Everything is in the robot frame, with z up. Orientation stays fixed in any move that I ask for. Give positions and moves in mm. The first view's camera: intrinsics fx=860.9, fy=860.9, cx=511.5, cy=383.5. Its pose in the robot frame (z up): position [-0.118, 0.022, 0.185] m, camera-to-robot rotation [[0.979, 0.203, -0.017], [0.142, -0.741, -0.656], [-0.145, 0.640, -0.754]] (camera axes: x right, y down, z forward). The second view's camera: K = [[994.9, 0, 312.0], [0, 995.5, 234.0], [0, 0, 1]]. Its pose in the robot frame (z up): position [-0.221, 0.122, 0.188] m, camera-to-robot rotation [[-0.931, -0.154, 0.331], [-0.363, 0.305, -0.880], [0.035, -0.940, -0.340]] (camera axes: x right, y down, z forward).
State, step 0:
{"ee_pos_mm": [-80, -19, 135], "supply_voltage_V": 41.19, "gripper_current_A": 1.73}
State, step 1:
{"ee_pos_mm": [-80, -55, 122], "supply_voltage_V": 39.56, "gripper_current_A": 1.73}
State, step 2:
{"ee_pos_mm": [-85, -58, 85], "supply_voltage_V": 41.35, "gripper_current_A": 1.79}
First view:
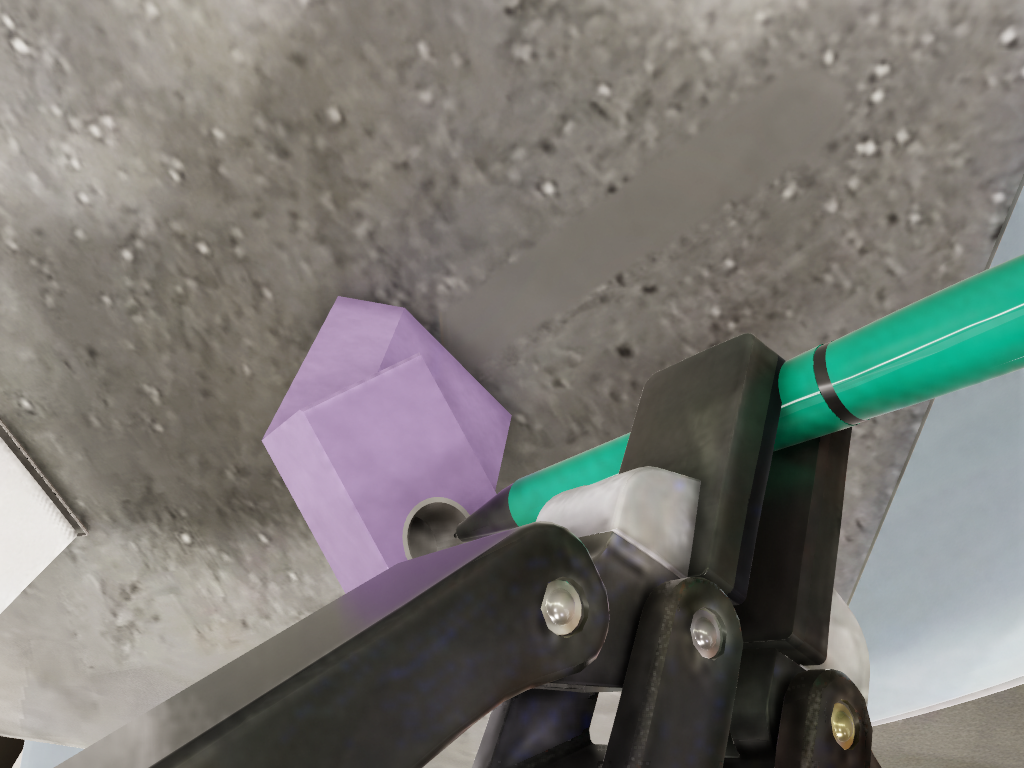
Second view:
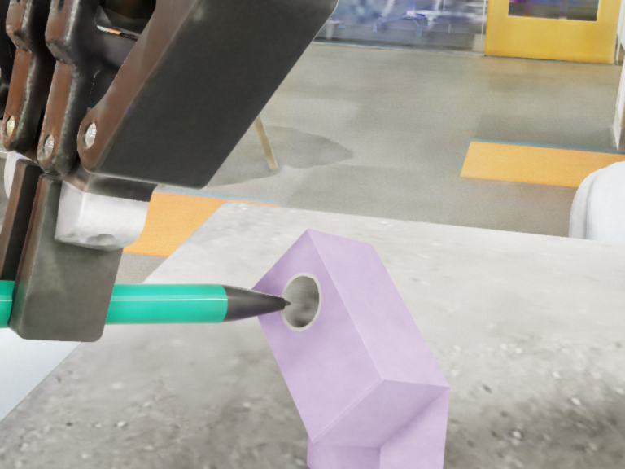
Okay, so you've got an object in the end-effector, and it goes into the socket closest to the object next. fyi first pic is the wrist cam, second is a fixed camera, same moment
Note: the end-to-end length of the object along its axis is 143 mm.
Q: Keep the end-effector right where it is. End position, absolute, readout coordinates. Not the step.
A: [-85, -58, 85]
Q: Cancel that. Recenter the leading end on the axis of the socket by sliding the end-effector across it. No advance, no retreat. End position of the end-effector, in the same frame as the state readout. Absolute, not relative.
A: [-87, -57, 87]
